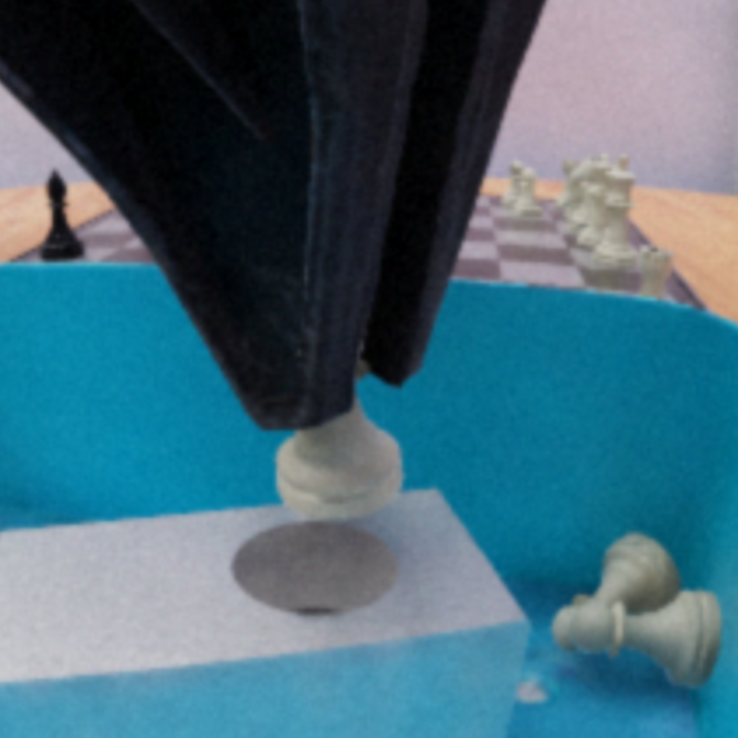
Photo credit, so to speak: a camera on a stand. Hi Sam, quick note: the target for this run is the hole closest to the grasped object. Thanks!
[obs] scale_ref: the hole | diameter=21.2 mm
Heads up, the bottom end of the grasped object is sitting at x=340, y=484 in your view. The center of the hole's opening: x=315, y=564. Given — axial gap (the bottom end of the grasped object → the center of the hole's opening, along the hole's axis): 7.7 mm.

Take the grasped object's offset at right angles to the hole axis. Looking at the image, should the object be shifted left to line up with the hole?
Yes
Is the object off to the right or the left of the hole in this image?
The right
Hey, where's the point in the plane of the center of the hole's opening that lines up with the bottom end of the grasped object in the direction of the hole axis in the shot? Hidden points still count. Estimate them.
x=338, y=535
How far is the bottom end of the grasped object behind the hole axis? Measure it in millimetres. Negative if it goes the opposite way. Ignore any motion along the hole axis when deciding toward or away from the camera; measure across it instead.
+7
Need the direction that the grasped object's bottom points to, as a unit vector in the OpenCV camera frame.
[0.15, 0.85, 0.51]
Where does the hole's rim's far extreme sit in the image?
x=317, y=521
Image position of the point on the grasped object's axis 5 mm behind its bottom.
x=337, y=451
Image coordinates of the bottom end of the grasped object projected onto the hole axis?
x=316, y=511
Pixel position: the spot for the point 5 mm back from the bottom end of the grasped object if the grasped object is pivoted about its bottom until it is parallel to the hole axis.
x=341, y=450
